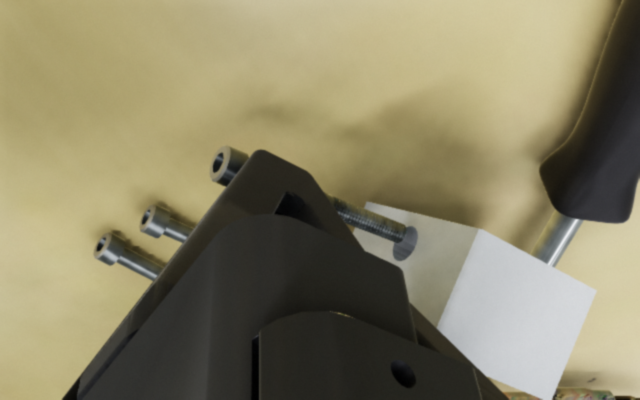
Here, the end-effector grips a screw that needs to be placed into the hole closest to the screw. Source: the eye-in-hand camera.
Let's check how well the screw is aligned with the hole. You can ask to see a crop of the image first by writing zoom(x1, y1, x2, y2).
zoom(290, 160, 430, 300)
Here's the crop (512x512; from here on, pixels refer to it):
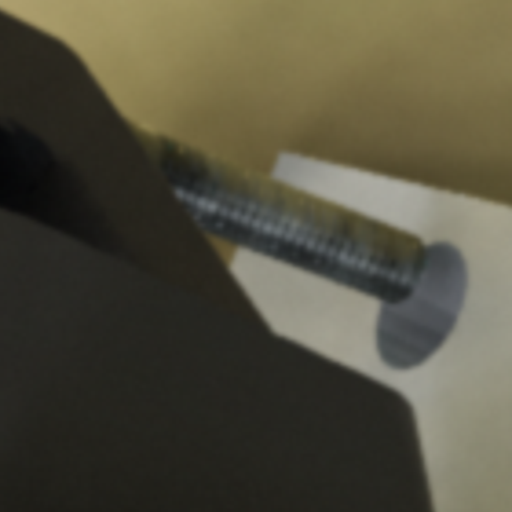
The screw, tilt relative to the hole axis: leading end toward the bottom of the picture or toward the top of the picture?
Up
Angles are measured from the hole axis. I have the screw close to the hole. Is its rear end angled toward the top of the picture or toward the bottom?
Bottom
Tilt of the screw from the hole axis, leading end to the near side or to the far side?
Far side
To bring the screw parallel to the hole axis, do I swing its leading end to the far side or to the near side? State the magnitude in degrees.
5° to the near side
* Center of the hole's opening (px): (420,305)
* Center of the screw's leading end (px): (406,270)
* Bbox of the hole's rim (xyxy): [375, 242, 467, 370]
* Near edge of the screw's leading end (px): (427,280)
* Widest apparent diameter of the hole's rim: 139 px
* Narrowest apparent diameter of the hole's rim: 76 px
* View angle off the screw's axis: 52°
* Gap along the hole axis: 1 mm
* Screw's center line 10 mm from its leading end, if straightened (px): (290,212)
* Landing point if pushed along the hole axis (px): (420,277)
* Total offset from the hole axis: 2 mm
